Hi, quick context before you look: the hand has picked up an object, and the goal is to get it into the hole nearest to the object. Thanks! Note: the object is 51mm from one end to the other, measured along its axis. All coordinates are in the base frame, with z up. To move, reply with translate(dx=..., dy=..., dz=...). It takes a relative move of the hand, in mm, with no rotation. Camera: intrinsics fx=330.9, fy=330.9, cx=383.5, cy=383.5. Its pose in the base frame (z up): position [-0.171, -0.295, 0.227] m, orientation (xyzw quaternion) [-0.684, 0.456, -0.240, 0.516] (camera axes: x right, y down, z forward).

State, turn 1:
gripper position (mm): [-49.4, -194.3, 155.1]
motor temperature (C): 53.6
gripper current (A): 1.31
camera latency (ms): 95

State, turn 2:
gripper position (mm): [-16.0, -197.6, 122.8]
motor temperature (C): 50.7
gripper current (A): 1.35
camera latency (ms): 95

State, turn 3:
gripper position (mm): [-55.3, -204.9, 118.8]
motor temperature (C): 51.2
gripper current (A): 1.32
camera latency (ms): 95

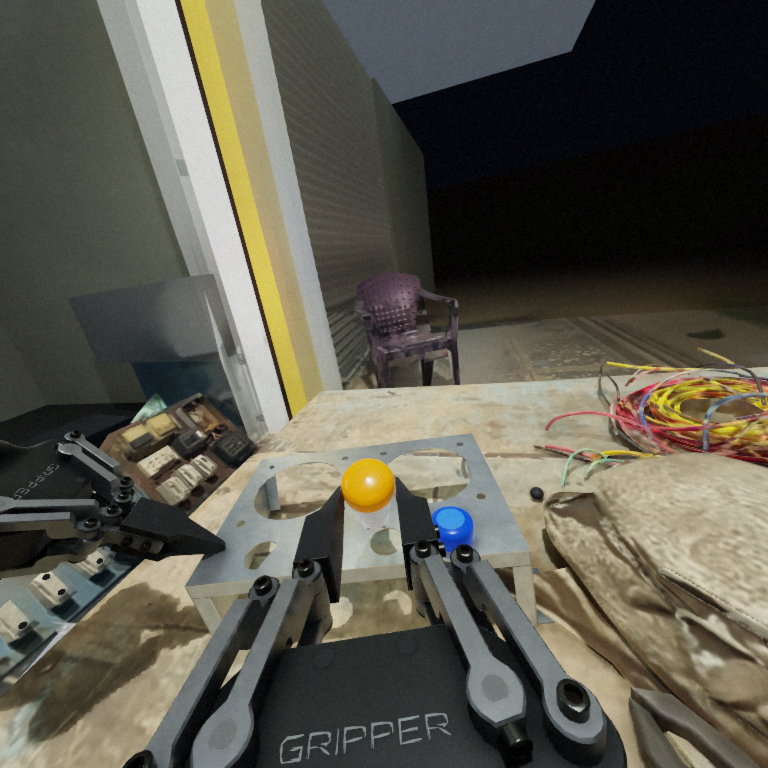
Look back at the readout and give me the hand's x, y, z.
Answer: [-55.3, -204.9, 118.8]
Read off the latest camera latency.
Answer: 95 ms
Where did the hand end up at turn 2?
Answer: [-16.0, -197.6, 122.8]
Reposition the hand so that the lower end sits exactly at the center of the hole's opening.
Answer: translate(dx=2.8, dy=-3.3, dz=-18.3)
